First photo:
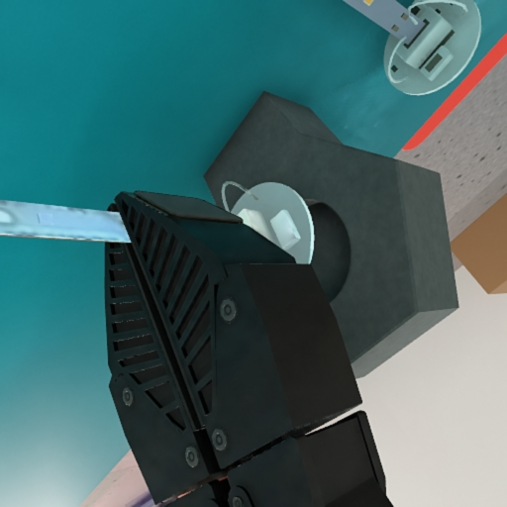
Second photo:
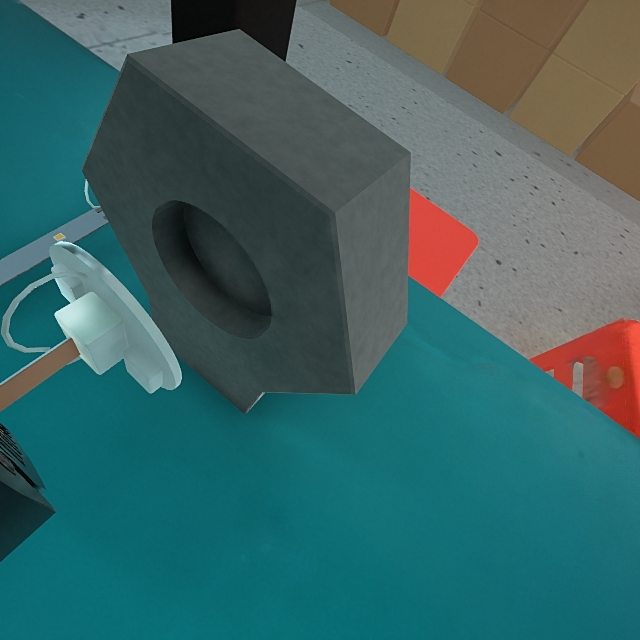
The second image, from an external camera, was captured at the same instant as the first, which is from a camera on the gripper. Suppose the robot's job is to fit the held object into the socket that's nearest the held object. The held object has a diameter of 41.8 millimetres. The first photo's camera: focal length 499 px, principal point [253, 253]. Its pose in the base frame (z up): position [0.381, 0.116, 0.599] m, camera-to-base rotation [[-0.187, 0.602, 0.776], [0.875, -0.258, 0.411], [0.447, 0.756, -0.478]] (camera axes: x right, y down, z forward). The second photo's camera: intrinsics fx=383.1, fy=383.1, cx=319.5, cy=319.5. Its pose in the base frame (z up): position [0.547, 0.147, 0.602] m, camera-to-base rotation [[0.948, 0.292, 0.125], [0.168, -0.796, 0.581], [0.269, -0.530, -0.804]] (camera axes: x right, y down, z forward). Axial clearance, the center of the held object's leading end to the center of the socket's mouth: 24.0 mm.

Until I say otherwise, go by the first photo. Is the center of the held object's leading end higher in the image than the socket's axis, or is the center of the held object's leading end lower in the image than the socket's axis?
higher
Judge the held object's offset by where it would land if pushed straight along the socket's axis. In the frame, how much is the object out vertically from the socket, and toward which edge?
3.7 mm, toward the top edge
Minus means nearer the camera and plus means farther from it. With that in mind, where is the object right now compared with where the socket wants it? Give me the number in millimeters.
-3.2 mm
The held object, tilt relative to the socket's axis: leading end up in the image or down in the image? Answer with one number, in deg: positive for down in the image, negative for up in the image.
3
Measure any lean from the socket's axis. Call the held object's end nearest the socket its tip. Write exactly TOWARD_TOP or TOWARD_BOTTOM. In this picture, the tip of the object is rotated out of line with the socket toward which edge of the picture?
TOWARD_BOTTOM
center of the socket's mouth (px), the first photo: [303, 255]
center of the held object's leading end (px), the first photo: [267, 243]
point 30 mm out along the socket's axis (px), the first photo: [248, 252]
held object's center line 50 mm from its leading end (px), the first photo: [144, 226]
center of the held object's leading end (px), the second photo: [121, 318]
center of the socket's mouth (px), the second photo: [209, 276]
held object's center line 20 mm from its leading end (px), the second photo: [38, 373]
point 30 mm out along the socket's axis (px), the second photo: [114, 345]
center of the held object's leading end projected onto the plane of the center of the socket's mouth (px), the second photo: [196, 267]
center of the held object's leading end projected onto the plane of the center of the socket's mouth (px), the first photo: [310, 245]
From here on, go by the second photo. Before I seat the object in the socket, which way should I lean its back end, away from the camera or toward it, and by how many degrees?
Toward the camera, by 3 degrees.
